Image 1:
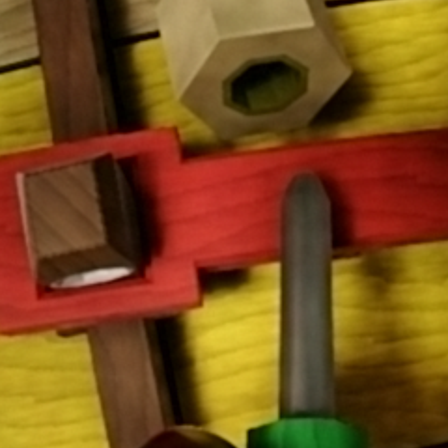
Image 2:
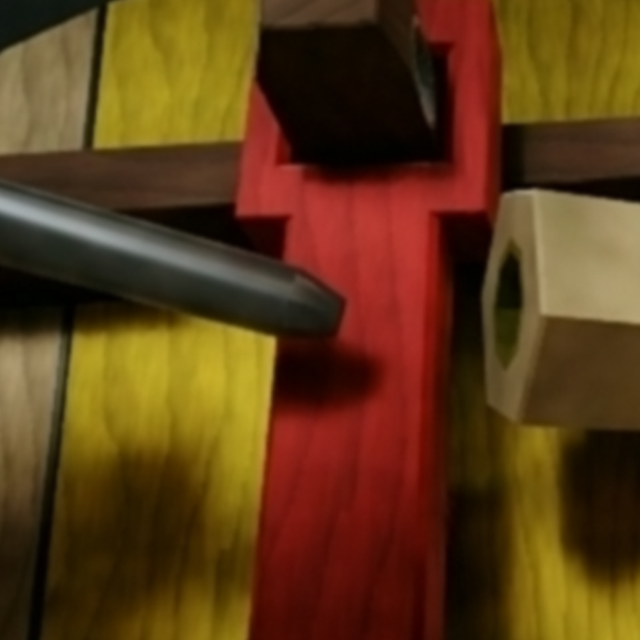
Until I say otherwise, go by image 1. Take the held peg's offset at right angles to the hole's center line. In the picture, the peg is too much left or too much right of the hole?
Too much right
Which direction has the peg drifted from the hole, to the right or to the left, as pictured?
It has drifted to the right.
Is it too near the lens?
No
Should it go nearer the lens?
Yes
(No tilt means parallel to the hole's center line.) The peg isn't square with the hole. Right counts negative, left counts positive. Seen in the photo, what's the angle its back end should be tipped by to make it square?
-13°
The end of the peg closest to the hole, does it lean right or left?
It leans right.
